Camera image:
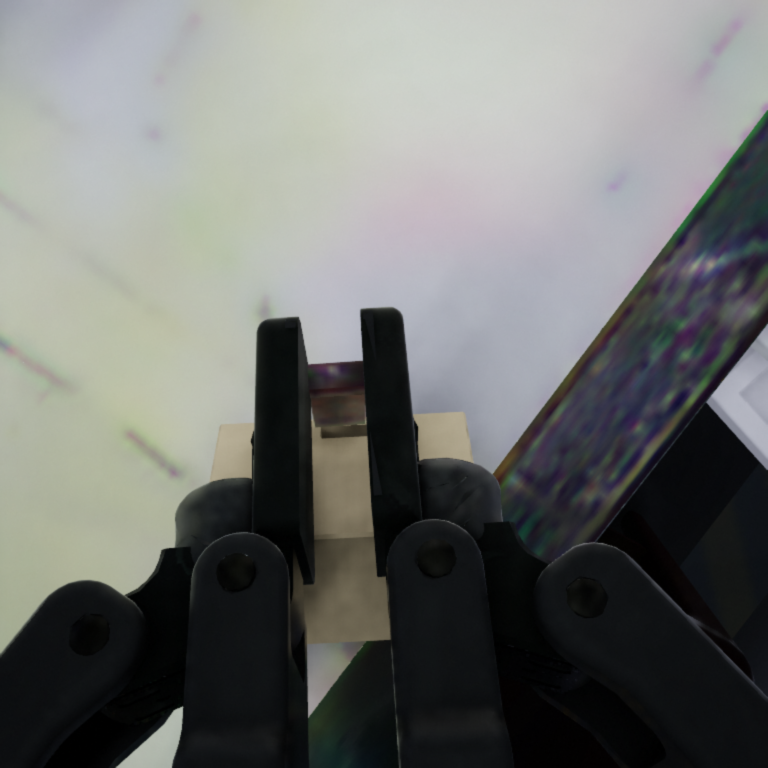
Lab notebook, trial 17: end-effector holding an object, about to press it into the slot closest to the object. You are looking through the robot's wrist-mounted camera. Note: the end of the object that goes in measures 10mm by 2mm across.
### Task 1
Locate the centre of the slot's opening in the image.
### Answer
x=349, y=431

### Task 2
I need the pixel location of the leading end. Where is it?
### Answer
x=339, y=421

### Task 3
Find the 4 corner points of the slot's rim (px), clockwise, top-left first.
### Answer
x=320, y=427, x=378, y=424, x=378, y=435, x=320, y=438

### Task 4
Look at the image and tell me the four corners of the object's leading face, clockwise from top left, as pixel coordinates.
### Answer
x=313, y=418, x=365, y=415, x=366, y=424, x=314, y=428

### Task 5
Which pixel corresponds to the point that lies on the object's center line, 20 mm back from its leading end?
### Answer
x=335, y=372

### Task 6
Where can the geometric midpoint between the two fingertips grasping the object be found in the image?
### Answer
x=333, y=345

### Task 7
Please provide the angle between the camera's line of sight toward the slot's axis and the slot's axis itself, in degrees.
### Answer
49°

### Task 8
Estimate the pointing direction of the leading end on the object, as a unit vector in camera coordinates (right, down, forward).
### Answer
[-0.01, 0.47, 0.88]

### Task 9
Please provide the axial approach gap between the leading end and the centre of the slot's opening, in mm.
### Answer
4 mm

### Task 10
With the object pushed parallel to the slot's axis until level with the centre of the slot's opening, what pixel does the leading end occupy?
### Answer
x=341, y=439

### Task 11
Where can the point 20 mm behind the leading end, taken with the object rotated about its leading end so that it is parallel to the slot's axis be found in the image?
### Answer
x=331, y=336

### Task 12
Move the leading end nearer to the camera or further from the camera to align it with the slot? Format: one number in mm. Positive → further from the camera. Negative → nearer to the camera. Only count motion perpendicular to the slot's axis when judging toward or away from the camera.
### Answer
2

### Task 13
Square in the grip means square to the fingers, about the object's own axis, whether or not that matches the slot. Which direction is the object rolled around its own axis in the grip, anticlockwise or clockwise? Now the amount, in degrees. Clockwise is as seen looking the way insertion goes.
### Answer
Anticlockwise, 1°

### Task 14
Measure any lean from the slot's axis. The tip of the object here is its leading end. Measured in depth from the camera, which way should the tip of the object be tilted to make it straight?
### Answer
Toward the camera

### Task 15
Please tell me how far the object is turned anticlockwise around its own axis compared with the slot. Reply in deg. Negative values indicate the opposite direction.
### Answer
3
